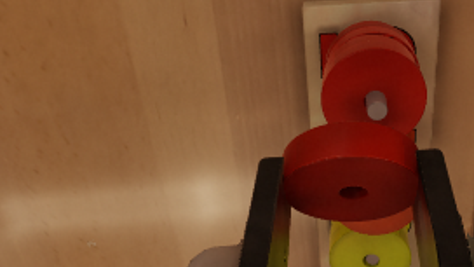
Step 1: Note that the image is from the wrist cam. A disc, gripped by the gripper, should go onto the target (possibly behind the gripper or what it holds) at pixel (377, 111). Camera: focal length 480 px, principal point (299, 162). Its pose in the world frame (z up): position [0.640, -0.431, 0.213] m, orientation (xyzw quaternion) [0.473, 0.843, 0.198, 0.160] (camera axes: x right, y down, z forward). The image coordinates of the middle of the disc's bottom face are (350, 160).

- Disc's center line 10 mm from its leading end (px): (350, 192)
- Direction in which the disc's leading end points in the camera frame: [0.03, -0.86, 0.51]
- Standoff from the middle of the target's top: 34 mm
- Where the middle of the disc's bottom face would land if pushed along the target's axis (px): (349, 111)
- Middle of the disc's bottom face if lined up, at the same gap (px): (384, 160)

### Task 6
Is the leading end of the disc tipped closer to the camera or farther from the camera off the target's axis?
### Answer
Closer

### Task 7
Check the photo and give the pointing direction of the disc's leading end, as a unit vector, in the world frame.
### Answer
[-0.41, -0.28, -0.87]

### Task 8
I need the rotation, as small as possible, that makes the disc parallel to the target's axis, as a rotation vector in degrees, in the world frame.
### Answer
[17, -25, 0]

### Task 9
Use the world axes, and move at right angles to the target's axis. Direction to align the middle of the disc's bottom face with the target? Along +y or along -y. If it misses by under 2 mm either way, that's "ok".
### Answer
+y

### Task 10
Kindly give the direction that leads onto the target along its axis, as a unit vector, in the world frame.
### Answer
[0.00, 0.00, -1.00]

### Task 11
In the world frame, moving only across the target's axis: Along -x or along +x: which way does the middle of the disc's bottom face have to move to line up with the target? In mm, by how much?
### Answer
5 mm -x

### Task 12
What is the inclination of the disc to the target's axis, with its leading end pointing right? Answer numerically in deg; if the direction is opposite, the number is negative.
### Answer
+2
